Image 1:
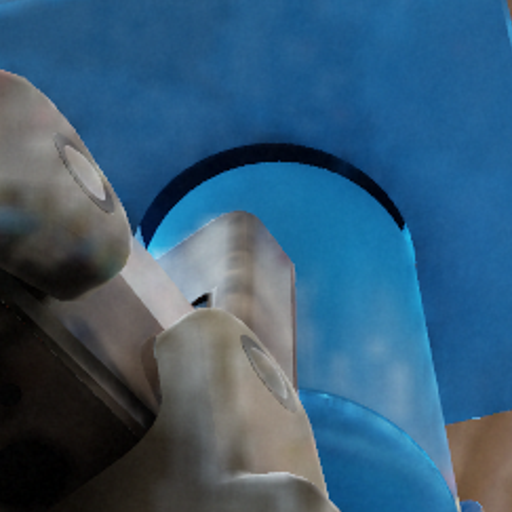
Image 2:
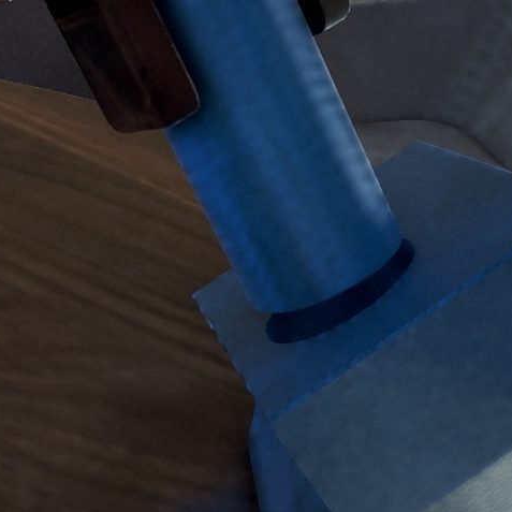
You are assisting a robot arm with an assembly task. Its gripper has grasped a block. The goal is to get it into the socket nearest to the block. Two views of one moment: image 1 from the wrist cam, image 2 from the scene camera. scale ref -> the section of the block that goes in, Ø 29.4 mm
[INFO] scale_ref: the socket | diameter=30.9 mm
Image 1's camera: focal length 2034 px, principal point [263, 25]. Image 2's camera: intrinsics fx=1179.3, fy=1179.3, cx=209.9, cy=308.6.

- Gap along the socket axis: 5 mm
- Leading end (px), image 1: [278, 293]
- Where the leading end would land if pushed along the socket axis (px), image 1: [278, 273]
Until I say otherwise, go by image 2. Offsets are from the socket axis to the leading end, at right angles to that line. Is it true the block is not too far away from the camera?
Yes
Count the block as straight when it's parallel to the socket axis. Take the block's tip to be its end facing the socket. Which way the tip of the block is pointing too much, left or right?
It points too much to the left.
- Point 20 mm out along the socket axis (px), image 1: [273, 367]
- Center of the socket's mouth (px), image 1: [272, 274]
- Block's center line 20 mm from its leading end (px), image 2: [278, 171]
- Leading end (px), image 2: [325, 269]
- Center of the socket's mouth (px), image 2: [338, 289]
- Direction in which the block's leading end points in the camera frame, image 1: [0.01, -0.22, 0.97]
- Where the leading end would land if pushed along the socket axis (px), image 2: [339, 290]
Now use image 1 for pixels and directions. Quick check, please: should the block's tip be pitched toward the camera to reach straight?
Yes
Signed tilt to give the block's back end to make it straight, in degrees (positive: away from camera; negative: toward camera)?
+7°
